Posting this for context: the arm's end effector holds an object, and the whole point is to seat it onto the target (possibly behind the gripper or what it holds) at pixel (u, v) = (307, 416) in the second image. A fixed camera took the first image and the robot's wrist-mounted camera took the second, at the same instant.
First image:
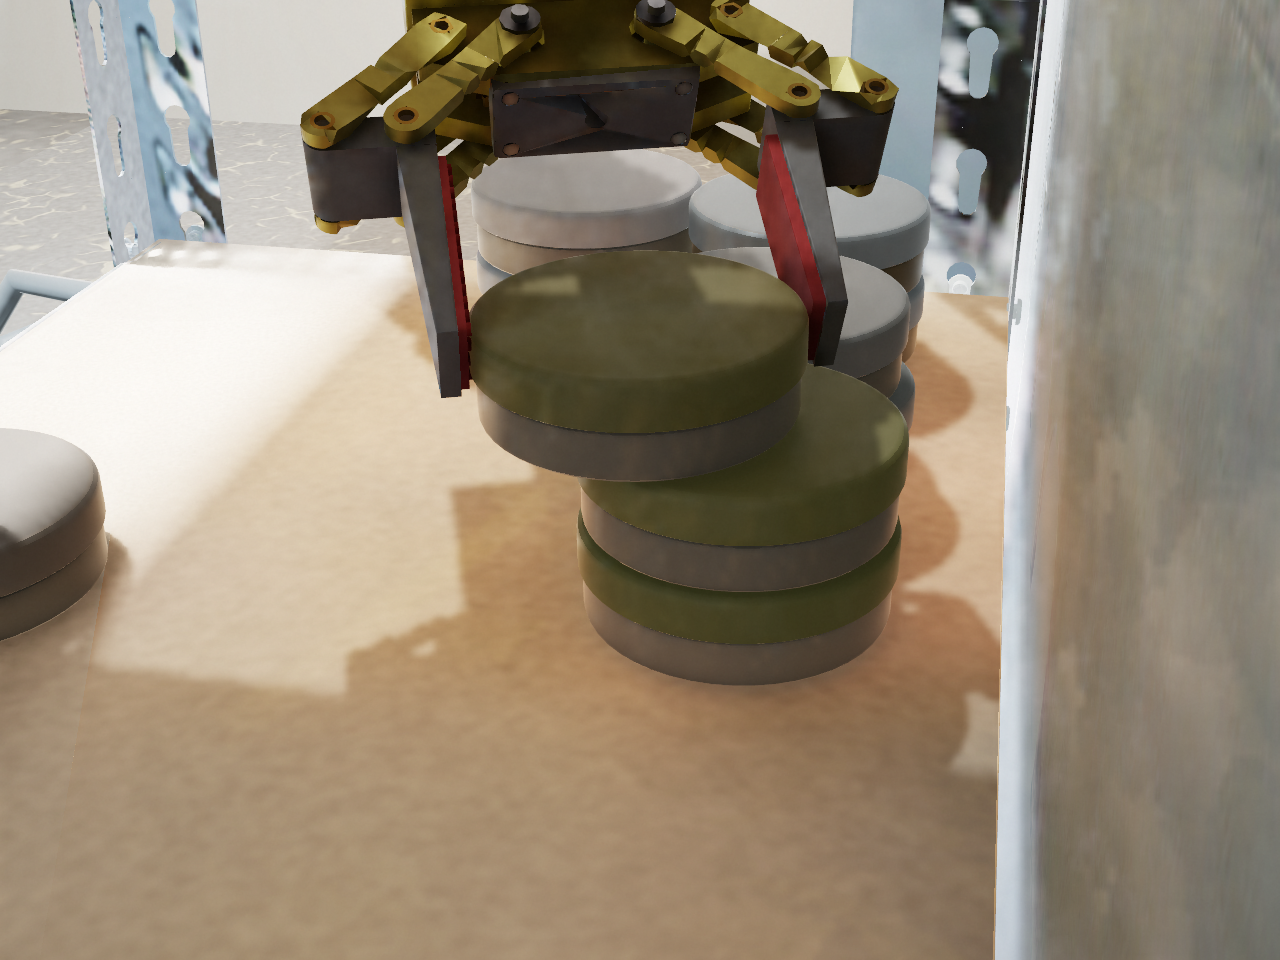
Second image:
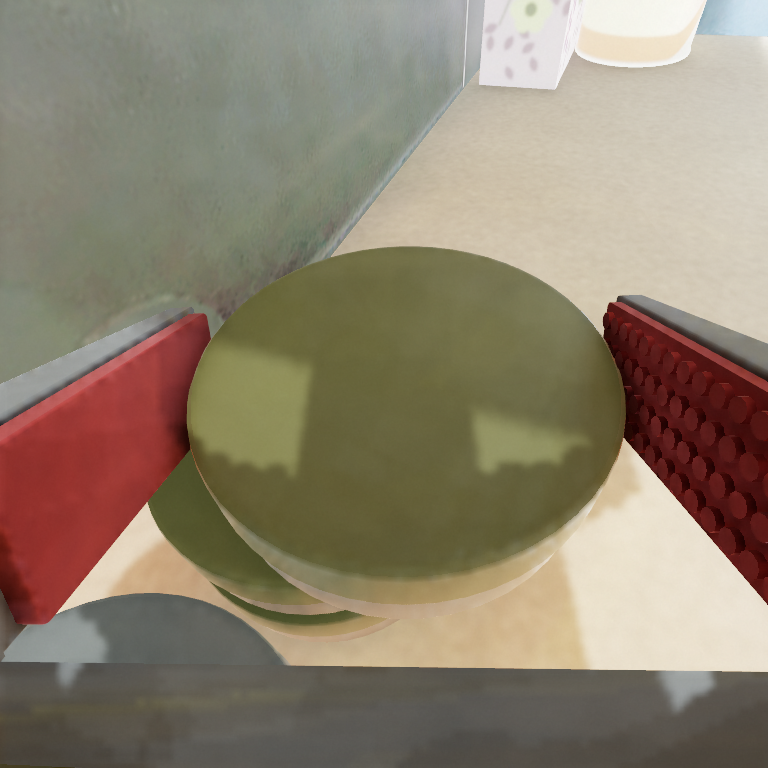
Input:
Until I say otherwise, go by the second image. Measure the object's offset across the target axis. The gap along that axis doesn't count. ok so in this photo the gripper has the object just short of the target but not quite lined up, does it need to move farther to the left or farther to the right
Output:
farther to the left

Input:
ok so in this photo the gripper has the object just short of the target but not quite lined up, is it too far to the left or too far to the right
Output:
too far to the right

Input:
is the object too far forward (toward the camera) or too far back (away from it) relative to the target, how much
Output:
too far forward, 12.7 mm
